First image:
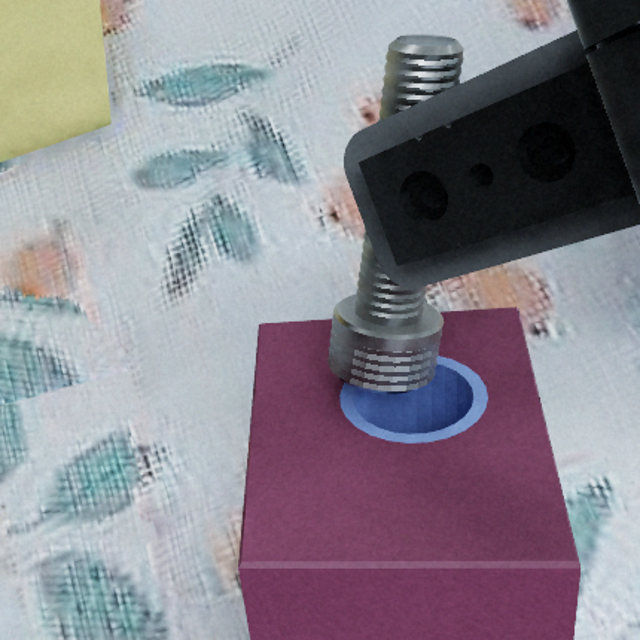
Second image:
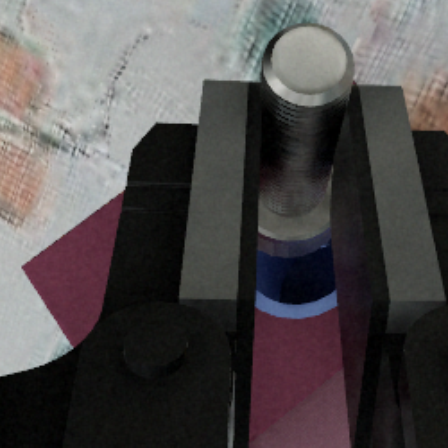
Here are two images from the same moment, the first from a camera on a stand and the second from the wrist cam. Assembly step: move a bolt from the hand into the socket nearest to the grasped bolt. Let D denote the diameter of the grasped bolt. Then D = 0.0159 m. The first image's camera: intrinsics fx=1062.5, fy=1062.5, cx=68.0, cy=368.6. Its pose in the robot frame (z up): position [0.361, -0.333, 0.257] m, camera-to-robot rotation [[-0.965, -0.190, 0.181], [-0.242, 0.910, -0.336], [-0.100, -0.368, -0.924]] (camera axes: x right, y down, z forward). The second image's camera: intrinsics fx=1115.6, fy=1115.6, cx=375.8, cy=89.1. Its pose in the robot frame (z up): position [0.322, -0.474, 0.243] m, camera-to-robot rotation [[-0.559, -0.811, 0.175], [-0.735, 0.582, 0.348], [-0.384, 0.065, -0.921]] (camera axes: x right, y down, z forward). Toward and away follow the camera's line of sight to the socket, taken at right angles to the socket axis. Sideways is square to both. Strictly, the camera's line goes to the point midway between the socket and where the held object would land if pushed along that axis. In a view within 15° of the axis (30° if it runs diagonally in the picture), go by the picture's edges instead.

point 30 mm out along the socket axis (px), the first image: [407, 225]
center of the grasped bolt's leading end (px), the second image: [287, 205]
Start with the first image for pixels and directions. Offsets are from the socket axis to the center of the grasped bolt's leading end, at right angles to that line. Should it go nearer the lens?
Yes
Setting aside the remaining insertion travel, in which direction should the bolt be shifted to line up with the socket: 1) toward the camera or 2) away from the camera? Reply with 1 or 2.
1
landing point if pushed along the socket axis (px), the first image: [380, 388]
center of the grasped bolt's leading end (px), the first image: [380, 371]
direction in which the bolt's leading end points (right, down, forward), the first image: [0.02, 0.88, 0.48]
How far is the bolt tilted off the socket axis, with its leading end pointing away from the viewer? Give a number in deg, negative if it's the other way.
-10
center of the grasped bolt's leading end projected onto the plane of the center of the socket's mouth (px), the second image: [292, 213]
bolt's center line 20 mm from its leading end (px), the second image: [294, 157]
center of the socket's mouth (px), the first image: [412, 395]
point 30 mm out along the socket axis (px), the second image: [253, 171]
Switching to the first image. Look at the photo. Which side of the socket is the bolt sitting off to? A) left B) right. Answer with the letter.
A
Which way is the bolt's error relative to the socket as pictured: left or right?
Left
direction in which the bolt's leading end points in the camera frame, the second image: [-0.12, 0.40, 0.91]
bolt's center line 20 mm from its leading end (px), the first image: [397, 249]
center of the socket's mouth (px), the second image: [298, 244]
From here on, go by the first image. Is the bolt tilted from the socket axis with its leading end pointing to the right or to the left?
left
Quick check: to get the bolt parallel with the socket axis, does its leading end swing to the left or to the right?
right
